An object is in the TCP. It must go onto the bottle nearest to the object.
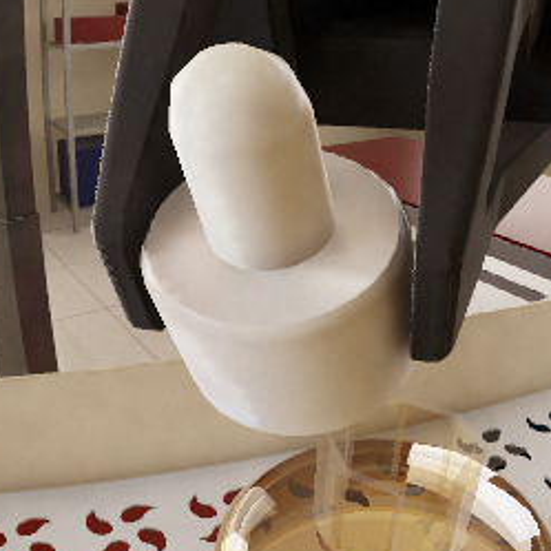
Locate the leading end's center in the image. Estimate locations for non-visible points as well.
(301, 333)

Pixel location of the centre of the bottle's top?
(402, 441)

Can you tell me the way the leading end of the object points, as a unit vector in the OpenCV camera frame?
[0.10, 0.74, 0.67]

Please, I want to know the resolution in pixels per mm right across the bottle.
8.4

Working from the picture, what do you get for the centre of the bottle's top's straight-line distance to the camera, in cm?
8.2 cm

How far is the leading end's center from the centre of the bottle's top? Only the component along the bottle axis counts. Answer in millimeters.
15.3 mm

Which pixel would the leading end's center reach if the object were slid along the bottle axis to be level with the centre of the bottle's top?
(297, 449)

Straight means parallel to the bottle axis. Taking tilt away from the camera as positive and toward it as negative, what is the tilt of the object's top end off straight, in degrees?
-24.8°

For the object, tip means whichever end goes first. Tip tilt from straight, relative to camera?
24.8° away from the camera.

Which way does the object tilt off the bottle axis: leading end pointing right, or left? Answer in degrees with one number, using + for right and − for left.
3.8

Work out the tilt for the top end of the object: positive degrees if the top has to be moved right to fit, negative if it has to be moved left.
+3.8°

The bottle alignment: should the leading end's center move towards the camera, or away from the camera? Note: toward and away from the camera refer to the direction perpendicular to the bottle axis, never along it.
away
